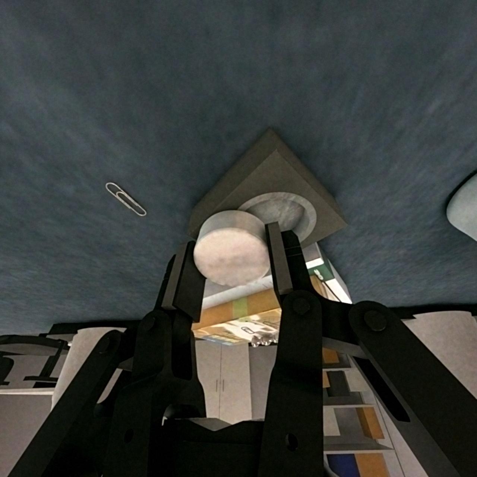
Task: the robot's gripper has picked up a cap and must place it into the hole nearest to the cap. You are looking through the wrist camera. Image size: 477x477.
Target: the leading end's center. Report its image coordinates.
(234, 241)
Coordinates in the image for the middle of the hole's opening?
(272, 227)
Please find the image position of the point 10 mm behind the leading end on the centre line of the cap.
(233, 252)
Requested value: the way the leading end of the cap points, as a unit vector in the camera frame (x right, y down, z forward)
[0.05, -0.60, 0.80]
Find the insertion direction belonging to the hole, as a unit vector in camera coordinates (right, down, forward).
[-0.02, -0.76, 0.65]
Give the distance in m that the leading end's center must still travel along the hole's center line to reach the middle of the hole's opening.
0.0058 m
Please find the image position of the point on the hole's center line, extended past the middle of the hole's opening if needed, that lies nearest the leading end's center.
(273, 234)
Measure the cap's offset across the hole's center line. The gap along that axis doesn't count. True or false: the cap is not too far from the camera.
False
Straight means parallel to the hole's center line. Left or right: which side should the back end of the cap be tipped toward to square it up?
Right
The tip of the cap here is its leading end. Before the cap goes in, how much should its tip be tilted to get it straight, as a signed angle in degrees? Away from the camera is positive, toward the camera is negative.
-13.6°
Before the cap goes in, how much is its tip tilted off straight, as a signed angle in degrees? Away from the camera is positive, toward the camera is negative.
+13.6°
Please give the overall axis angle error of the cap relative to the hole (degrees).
13.8
